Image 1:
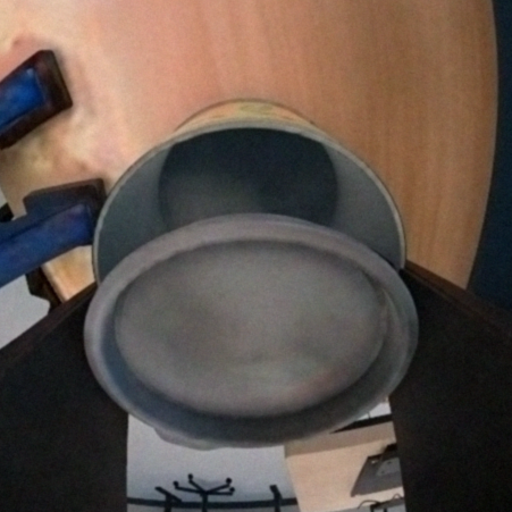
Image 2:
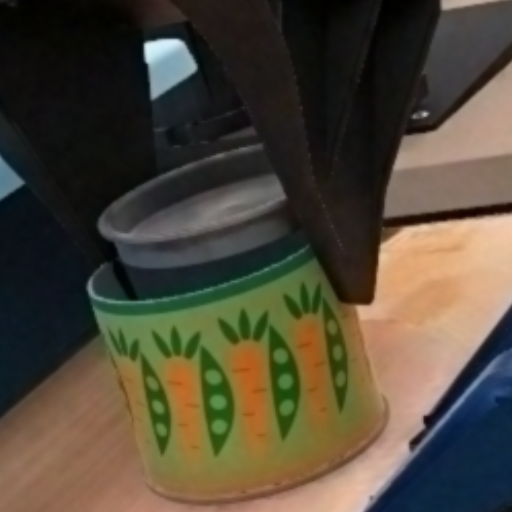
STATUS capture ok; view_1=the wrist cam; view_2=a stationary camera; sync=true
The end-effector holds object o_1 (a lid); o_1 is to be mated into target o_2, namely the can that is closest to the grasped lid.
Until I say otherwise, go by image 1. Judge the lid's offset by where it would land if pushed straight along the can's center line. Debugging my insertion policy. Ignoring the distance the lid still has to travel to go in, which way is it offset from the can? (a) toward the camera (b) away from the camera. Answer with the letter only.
b
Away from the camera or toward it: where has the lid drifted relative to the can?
Away from it
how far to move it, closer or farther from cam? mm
closer, 11.9 mm
